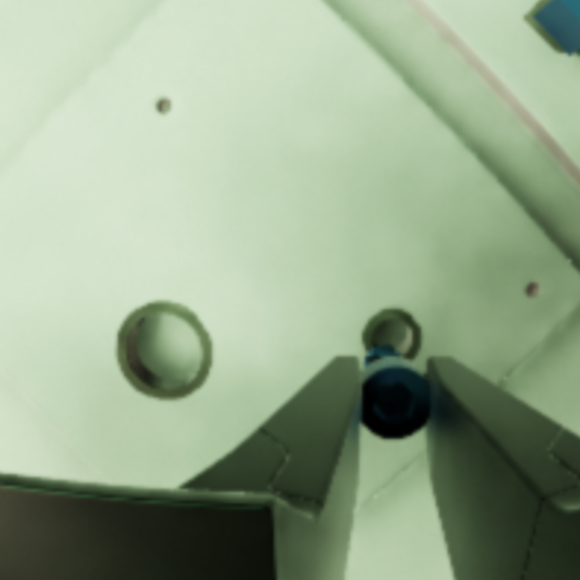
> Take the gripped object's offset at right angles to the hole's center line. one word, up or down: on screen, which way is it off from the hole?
down
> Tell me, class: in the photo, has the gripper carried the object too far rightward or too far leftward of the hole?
It has carried it too far leftward.
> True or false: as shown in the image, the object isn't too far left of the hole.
False
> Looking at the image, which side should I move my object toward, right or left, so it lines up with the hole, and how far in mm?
Right, 2 mm
